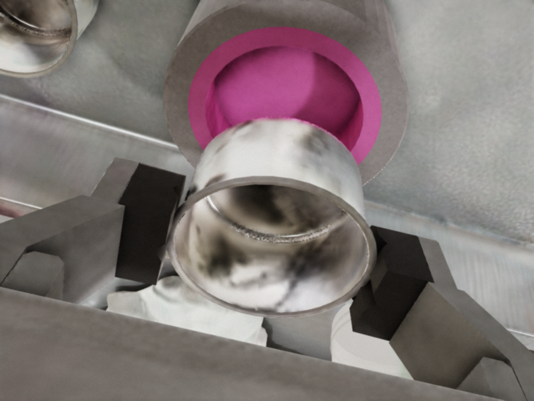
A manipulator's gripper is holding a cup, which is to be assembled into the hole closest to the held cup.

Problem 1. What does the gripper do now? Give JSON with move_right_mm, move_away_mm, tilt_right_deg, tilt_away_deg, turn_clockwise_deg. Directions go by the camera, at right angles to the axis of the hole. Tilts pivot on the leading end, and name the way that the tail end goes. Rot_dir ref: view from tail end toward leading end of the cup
{"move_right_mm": -0.8, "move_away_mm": -3.3, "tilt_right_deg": -1, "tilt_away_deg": 1, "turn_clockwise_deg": 0}

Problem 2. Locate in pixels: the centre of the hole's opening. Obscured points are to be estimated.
(283, 120)

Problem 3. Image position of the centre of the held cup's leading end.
(278, 182)

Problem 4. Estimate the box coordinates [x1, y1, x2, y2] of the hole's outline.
[205, 46, 363, 179]

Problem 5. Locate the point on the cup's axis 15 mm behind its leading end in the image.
(273, 227)

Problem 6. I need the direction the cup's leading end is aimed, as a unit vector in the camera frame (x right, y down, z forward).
[0.09, -0.68, 0.73]

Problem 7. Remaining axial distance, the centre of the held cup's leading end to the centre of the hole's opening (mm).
21.2 mm

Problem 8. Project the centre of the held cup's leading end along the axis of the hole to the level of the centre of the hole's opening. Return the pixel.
(284, 130)
